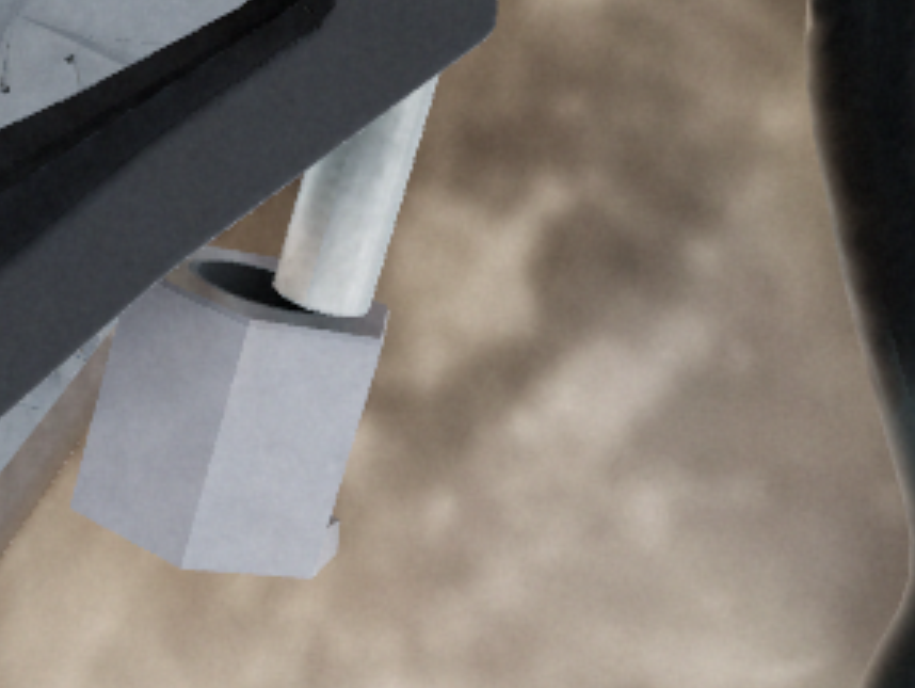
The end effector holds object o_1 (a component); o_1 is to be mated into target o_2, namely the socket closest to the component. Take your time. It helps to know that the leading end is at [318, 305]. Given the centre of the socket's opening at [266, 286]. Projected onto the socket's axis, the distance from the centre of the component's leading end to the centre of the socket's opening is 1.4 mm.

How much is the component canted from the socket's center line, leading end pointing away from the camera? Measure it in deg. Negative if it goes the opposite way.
0.8
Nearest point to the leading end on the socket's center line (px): [270, 272]
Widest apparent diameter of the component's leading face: 99 px
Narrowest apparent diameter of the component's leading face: 25 px
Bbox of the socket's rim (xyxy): [196, 261, 335, 312]

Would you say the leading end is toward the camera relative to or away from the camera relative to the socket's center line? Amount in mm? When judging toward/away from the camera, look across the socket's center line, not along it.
Toward, 7 mm
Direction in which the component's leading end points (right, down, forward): [-0.29, 0.90, 0.32]
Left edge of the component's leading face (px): [269, 291]
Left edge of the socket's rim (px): [195, 266]
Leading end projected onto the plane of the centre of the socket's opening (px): [313, 320]
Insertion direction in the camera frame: [-0.28, 0.91, 0.30]
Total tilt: 0.9°
